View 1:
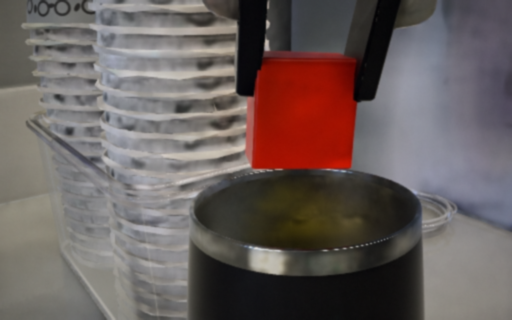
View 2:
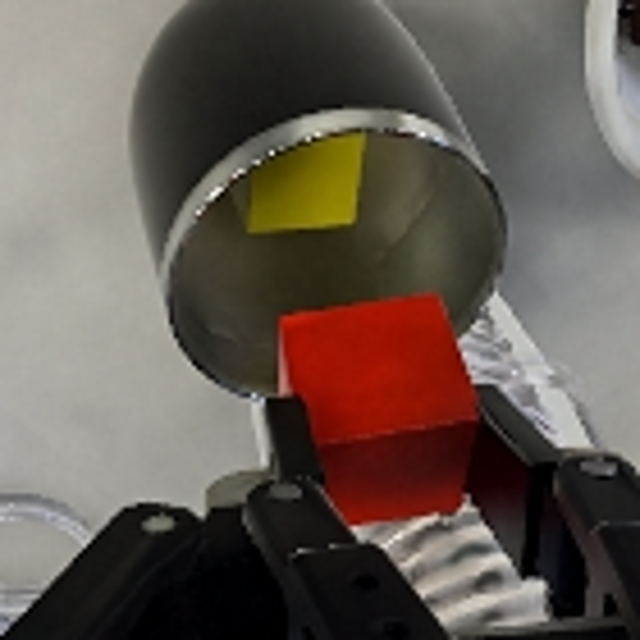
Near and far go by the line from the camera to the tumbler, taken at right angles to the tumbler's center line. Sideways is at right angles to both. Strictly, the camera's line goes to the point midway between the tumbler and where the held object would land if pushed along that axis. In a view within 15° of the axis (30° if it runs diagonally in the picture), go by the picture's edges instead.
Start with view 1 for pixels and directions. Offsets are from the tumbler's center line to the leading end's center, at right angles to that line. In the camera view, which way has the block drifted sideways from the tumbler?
To the left

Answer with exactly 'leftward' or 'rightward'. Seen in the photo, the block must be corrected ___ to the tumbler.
rightward

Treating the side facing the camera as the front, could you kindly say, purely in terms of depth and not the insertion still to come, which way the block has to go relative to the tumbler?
Toward the front

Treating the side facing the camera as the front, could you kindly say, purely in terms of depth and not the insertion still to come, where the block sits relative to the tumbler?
Behind it

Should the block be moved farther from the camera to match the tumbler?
No

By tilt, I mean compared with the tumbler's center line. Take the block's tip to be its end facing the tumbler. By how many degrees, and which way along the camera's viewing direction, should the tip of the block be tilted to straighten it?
8° away from the camera

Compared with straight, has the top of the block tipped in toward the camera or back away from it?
It has tipped 8 degrees back away from the camera.

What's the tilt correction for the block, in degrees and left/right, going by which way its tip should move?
3° right
